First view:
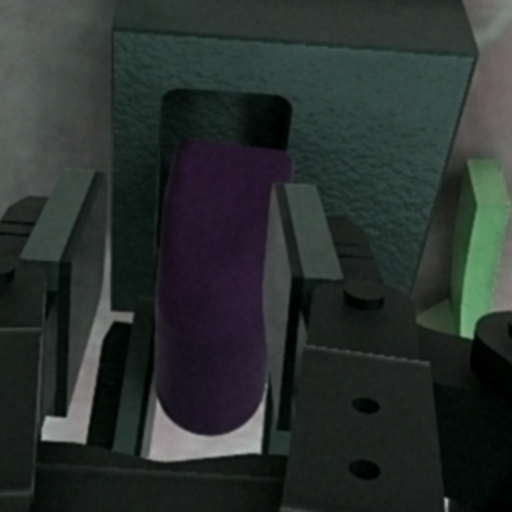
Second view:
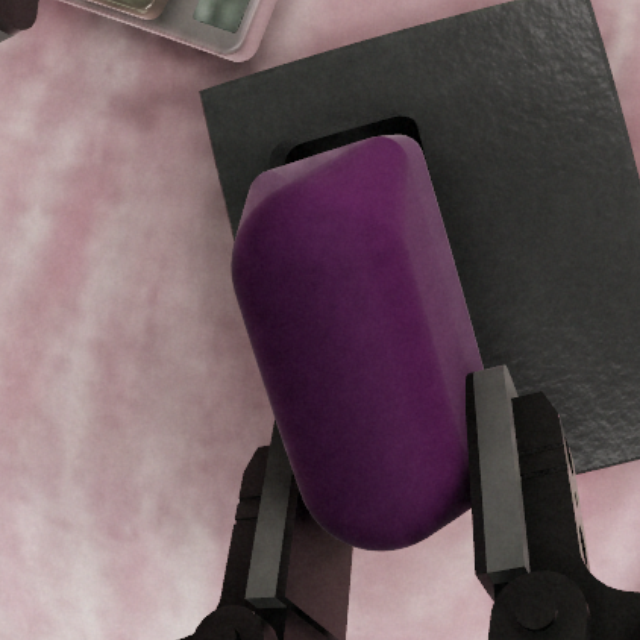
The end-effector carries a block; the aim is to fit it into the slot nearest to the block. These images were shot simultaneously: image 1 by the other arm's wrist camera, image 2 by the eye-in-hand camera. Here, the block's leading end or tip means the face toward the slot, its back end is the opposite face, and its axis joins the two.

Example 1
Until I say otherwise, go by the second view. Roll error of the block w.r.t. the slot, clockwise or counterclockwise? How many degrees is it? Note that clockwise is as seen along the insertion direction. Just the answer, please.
Counterclockwise, 1 degree
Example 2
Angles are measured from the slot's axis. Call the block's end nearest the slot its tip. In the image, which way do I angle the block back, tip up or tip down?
Tip down
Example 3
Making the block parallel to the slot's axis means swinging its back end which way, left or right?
Right
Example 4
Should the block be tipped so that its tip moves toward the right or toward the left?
Its tip should move toward the left.
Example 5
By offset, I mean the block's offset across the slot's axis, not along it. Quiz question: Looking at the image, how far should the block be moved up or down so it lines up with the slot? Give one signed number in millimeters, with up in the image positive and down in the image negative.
+4 mm
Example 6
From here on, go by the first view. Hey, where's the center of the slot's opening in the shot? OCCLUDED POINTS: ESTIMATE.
(217, 197)
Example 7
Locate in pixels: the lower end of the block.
(228, 235)
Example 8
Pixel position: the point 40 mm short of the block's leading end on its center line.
(207, 377)
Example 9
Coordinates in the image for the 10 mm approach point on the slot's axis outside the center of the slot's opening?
(216, 226)
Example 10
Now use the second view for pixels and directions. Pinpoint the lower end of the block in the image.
(393, 316)
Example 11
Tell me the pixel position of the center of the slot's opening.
(377, 290)
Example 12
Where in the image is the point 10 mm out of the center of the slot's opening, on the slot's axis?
(369, 297)
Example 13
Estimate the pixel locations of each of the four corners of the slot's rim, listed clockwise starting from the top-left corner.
(264, 145), (411, 104), (492, 434), (346, 462)
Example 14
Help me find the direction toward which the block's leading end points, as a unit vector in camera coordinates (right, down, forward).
[0.22, -0.15, 0.96]
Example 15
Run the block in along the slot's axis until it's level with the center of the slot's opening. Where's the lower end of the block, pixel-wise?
(399, 310)
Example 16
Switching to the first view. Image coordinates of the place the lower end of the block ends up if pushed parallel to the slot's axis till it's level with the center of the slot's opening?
(229, 212)
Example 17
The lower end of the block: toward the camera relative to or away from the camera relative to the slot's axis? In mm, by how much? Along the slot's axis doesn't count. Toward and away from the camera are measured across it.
Away, 5 mm
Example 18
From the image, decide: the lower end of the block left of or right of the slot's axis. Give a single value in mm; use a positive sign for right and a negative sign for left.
+3
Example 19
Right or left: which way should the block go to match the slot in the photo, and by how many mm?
Left, 3 mm
